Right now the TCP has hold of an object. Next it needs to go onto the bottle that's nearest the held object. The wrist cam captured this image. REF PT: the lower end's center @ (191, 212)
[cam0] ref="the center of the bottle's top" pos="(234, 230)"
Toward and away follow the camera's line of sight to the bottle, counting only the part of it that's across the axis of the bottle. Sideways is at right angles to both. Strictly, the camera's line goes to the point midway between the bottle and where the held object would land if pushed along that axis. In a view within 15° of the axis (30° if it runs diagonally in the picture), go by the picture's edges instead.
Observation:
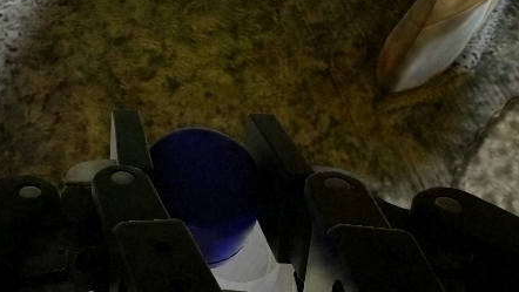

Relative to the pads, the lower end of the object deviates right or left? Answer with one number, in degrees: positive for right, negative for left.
1

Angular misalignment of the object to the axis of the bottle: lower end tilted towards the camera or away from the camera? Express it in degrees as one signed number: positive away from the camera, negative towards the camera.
-7

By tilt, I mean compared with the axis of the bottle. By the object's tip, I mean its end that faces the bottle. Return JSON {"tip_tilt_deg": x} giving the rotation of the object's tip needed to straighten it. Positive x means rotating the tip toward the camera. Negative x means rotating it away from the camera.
{"tip_tilt_deg": -7}
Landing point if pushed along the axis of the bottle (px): (189, 218)
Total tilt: 7°
